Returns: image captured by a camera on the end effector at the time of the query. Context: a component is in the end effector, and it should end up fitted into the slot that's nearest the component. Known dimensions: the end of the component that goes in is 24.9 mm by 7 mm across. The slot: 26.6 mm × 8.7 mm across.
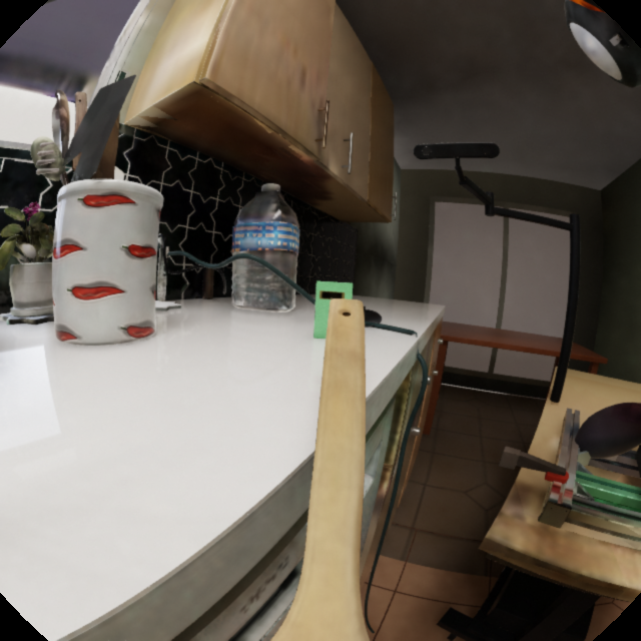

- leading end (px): (346, 302)
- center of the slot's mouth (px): (332, 295)
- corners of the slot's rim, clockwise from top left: (322, 291), (342, 292), (342, 299), (321, 298)
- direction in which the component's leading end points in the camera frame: [0.09, -0.55, 0.83]
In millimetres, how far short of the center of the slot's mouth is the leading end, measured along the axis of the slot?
Can't tell exactly when looking along the axis: about 149 to 187 mm. A side view would settle it.
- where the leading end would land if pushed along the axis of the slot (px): (332, 292)
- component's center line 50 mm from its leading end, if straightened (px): (356, 309)
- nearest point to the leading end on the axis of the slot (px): (345, 306)
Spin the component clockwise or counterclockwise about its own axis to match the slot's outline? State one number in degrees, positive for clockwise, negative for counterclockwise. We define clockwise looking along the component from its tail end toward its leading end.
3.0
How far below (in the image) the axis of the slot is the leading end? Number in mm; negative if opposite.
-3.6
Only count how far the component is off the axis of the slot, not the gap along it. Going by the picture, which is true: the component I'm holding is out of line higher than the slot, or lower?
higher
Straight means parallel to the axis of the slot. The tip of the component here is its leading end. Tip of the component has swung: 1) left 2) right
2
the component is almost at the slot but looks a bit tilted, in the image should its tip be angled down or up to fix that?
its tip should be angled down.
